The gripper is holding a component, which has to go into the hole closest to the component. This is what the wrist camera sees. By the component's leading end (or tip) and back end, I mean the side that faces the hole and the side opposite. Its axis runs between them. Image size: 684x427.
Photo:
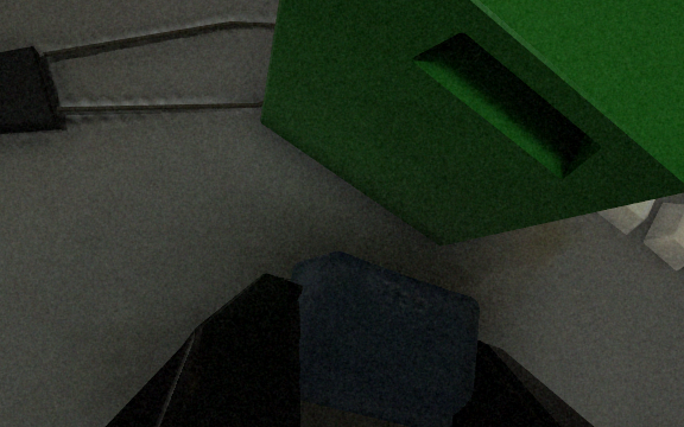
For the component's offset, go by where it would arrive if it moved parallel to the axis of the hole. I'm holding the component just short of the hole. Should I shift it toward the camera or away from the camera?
I should shift it toward the camera.
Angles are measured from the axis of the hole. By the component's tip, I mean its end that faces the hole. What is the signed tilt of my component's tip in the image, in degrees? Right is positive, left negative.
-18°
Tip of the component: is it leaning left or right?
Left.
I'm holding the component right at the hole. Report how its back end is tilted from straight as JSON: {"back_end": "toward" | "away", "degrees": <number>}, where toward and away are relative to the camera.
{"back_end": "toward", "degrees": 15}
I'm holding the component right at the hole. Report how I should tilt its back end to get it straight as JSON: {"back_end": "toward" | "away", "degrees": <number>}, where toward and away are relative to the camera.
{"back_end": "away", "degrees": 15}
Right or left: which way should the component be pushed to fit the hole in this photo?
It should be pushed to the right.
